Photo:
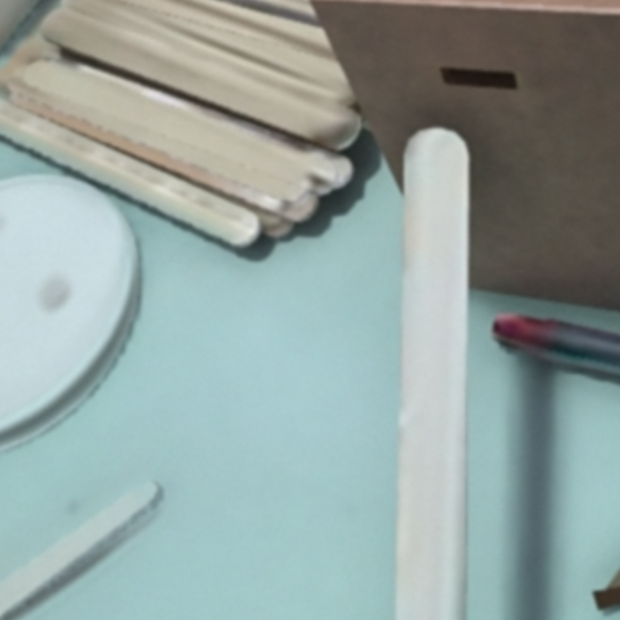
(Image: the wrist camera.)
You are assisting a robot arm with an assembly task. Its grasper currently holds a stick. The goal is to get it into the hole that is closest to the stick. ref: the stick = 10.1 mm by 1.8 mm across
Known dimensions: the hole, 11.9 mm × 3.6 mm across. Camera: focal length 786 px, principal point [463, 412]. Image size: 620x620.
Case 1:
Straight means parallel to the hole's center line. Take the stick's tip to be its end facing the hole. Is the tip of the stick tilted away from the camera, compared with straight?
No
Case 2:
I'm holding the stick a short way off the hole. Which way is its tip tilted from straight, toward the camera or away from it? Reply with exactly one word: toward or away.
toward
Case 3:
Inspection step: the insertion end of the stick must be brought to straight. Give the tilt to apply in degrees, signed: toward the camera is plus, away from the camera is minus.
-3°
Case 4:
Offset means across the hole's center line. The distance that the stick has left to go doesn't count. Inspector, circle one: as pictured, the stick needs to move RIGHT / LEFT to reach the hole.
Right
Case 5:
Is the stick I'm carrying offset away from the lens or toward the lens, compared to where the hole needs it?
It's offset away from the lens.
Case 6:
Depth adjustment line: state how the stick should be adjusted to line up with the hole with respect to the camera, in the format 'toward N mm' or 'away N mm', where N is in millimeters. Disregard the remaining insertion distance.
toward 8.4 mm
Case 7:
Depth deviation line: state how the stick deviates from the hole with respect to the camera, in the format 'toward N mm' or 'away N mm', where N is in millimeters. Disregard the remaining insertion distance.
away 8.4 mm
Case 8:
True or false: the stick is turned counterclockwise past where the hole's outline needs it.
False
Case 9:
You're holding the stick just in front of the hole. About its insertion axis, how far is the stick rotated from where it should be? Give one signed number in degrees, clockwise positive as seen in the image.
+14°
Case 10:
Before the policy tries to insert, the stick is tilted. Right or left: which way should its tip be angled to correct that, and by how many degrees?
Right, 16 degrees
